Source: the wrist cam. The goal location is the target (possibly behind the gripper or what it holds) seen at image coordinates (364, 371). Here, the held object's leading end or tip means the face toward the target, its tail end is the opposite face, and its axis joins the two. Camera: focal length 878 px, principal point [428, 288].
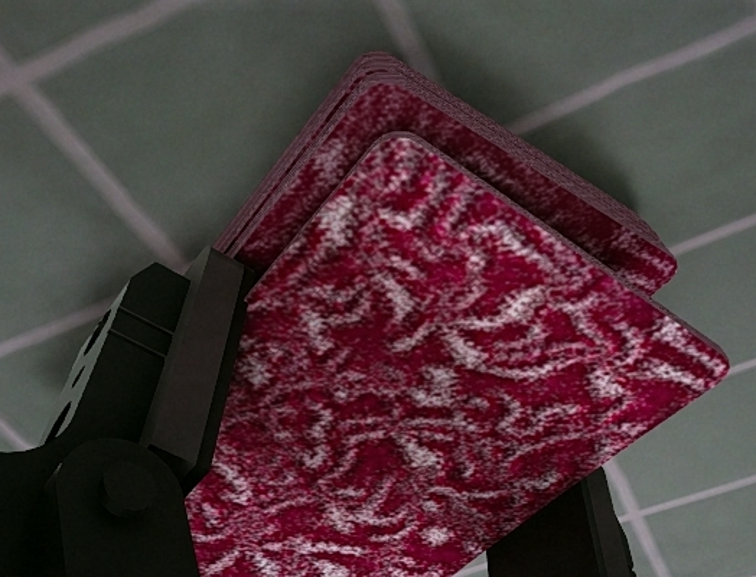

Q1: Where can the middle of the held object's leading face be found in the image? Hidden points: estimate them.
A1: [373, 439]

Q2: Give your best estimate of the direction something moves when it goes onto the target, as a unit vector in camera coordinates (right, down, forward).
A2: [-0.15, -0.67, 0.73]

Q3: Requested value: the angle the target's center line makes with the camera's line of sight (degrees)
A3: 47.7

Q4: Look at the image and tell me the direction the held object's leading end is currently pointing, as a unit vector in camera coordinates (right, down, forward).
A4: [-0.03, -0.61, 0.79]

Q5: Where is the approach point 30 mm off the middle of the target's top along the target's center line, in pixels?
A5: [386, 537]

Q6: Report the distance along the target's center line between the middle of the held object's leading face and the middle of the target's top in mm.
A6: 13.4 mm

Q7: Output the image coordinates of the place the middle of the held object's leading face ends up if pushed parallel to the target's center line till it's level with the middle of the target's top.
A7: [364, 372]

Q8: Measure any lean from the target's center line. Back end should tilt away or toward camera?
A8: away

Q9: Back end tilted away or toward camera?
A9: toward

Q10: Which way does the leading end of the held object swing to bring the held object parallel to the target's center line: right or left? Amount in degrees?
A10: 6.9° left

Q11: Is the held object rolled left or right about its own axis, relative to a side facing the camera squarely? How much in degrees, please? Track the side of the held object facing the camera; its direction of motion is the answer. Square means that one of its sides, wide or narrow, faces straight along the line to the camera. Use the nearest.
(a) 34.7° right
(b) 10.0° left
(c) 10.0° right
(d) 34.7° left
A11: a

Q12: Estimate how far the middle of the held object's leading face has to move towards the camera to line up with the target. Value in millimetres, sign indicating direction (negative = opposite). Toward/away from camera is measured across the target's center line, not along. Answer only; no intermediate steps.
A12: +0.1
